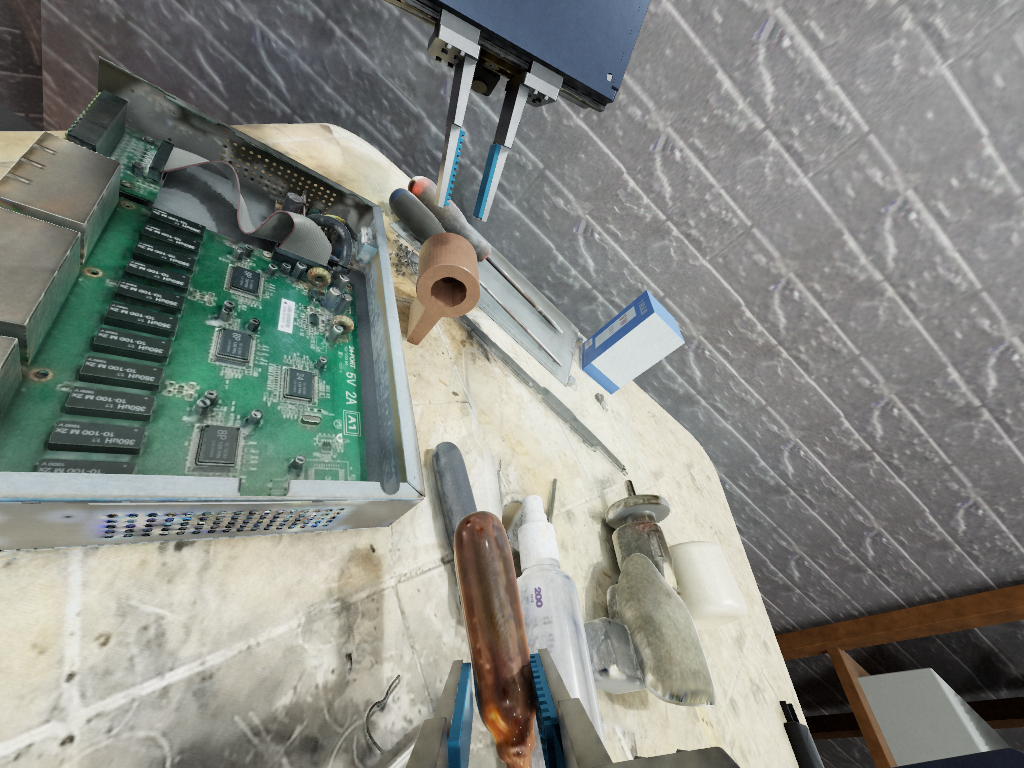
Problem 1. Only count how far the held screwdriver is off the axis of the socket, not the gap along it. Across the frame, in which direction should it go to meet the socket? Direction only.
left
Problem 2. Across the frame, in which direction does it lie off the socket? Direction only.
right
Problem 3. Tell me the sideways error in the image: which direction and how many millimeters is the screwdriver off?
Right, 11.6 mm
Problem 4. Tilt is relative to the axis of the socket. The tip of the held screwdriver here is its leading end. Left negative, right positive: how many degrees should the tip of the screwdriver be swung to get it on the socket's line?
7°
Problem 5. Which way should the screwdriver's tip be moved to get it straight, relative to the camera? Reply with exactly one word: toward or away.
away
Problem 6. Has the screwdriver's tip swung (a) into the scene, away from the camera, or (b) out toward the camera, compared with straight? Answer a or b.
b
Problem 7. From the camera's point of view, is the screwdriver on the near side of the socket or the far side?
The near side.
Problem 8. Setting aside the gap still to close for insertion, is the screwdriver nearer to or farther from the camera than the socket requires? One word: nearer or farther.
nearer
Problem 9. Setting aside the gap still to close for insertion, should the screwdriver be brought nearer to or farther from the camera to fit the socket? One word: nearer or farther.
farther
